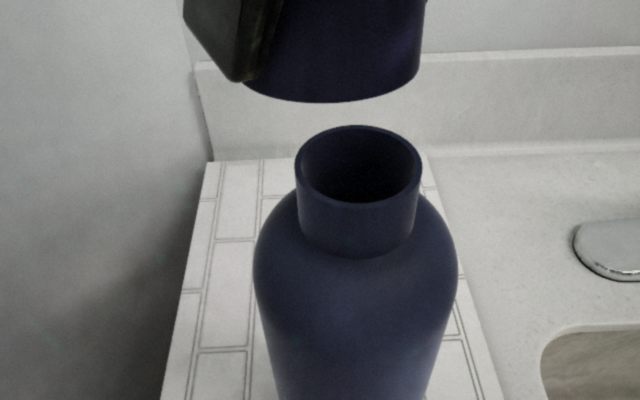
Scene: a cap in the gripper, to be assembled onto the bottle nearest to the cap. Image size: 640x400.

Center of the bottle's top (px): [357, 162]
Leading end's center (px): [326, 66]
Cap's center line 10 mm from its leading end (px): [325, 22]
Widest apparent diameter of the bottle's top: 128 px
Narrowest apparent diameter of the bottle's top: 83 px
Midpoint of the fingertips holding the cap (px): [304, 33]
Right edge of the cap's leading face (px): [418, 65]
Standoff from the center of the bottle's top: 32 mm
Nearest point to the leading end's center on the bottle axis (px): [361, 60]
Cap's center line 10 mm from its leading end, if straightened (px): [325, 25]

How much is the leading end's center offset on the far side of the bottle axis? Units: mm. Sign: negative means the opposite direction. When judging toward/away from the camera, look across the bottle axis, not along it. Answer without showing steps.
-3

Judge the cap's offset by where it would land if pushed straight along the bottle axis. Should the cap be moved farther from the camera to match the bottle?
Yes

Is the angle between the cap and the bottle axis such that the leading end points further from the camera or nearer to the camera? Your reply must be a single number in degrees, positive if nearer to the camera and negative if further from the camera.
+9

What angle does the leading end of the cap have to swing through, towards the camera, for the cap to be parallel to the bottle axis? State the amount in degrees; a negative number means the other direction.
-9
